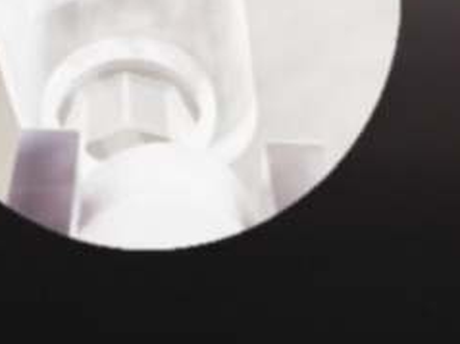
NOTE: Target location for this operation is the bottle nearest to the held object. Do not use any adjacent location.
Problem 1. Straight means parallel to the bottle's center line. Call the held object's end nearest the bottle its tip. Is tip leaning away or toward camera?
away
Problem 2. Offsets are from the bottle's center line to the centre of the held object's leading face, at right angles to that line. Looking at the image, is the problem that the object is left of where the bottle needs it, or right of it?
It's right of it.
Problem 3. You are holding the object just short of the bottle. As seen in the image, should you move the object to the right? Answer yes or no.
No
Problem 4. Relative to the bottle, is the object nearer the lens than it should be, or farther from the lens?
Nearer
